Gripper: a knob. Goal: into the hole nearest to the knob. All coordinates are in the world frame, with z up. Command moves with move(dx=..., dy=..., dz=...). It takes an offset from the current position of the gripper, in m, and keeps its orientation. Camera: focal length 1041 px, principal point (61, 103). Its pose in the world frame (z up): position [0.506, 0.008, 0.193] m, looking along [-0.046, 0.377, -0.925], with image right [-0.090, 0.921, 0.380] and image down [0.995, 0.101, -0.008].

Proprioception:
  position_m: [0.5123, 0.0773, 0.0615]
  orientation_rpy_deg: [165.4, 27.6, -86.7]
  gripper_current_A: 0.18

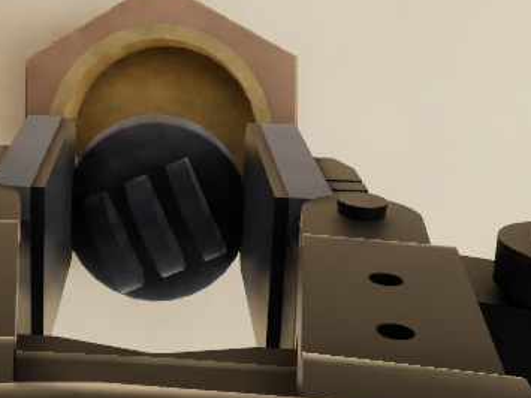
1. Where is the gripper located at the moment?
[0.5123, 0.0773, 0.0615]
